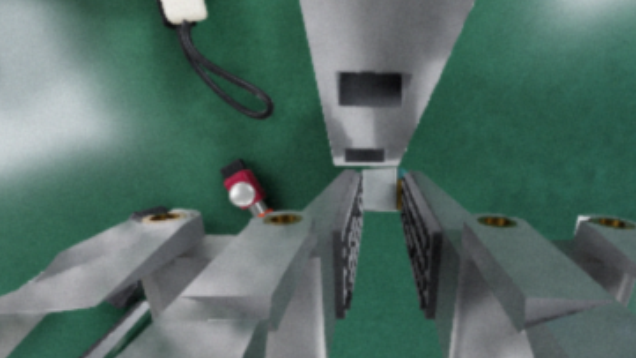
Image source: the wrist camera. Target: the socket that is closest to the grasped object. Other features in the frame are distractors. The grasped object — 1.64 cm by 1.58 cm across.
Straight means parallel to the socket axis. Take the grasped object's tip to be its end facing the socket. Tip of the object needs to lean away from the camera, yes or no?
Yes

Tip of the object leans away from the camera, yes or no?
No

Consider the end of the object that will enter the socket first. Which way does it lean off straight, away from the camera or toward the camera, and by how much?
Toward the camera, 10°

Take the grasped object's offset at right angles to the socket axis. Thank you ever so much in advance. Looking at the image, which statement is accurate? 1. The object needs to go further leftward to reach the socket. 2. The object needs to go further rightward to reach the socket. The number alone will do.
1
